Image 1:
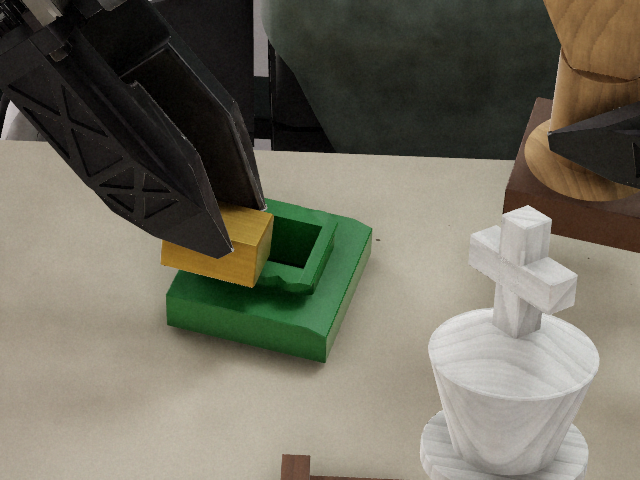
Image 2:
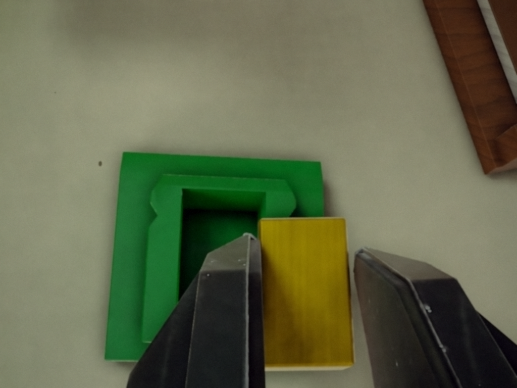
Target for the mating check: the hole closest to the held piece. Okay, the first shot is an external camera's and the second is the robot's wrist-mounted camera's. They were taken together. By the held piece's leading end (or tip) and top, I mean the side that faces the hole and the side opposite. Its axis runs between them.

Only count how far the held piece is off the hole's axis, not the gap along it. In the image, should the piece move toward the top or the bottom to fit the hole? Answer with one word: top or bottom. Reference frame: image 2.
top
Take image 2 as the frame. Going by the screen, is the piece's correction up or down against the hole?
The correction is up on the screen.
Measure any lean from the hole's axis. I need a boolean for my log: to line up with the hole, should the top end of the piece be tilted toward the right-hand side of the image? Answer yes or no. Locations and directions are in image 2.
yes
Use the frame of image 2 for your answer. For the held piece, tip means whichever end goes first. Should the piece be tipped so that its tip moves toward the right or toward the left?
Its tip should move toward the left.
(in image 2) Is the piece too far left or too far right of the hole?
right
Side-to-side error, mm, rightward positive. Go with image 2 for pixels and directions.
15 mm
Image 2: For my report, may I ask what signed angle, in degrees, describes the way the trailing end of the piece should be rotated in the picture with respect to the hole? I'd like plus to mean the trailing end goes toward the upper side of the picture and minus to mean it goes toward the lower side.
-2°
